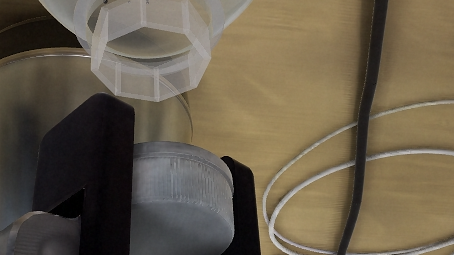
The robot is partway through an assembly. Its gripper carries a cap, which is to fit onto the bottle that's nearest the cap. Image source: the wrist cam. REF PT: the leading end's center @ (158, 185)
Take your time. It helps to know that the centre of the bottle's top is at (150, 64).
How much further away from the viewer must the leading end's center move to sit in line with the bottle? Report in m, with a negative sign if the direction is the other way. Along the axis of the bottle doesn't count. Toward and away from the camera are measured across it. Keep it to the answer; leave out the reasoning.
-0.0140
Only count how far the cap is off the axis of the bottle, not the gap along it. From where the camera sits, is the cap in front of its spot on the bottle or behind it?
behind
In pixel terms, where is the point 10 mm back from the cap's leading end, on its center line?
(159, 230)
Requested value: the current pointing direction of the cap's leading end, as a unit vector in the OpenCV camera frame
[-0.05, -0.77, 0.63]
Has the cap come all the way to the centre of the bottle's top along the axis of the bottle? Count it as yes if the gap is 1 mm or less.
No
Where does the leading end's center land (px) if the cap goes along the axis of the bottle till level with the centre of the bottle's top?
(155, 109)
